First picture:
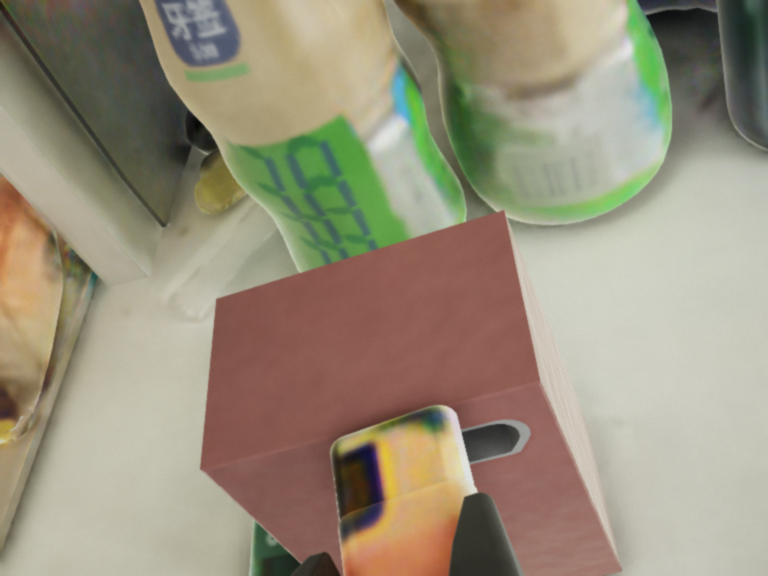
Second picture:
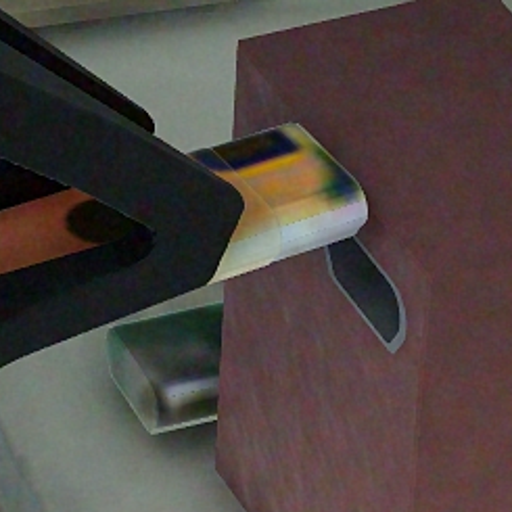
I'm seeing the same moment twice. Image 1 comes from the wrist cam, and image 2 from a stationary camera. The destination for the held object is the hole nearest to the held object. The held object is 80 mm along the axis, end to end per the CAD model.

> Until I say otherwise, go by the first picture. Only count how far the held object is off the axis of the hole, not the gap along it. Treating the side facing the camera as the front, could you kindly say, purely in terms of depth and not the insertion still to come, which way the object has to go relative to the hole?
Toward the back
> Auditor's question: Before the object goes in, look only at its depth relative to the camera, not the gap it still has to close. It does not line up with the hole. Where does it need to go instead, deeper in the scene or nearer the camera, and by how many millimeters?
Deeper in the scene, 12.0 mm
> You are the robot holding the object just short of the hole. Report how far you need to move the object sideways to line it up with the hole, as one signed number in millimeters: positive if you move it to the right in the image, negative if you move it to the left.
+10.5 mm
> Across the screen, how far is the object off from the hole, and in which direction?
10.5 mm to the left
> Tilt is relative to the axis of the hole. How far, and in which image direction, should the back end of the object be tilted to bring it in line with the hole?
5° to the left
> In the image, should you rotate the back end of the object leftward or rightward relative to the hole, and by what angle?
Leftward, 5°
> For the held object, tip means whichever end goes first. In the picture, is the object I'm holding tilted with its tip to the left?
Yes
